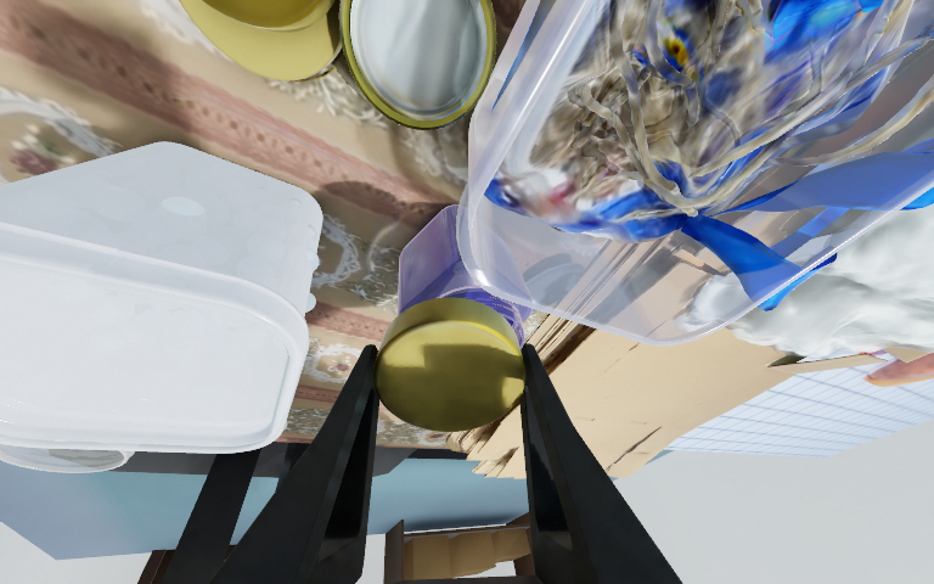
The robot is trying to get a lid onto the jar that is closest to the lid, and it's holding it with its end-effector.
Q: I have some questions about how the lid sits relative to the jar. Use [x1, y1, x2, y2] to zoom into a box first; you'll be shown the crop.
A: [310, 110, 660, 460]
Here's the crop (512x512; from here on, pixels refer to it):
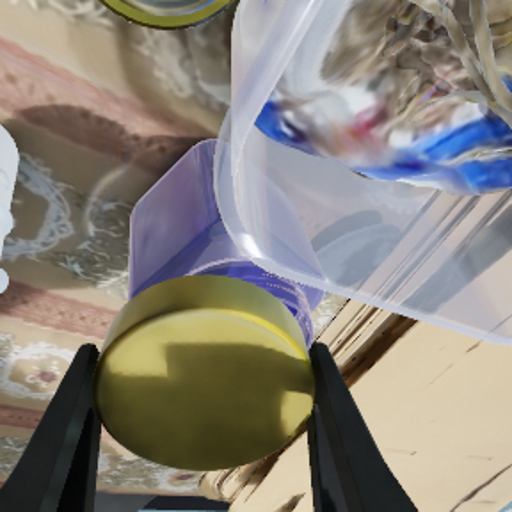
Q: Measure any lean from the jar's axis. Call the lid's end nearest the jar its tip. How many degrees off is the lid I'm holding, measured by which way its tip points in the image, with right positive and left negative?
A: 5.1°
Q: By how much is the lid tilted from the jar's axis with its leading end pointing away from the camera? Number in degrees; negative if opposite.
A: 13.5
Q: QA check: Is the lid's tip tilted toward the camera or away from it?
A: The tip is tilted 13.5° away from the camera.
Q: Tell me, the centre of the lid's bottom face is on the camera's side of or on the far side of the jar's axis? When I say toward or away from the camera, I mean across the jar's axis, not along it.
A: Camera's side
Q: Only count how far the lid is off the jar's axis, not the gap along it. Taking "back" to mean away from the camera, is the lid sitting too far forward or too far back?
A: too far forward
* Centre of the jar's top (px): (241, 348)
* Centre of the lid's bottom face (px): (205, 360)
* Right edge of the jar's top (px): (314, 334)
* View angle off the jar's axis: 53.6°
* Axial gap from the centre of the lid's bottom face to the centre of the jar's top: 16 mm
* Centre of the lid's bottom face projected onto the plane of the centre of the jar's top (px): (199, 316)
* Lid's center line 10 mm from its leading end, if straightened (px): (209, 390)
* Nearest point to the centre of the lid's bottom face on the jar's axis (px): (249, 389)
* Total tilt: 14.5°
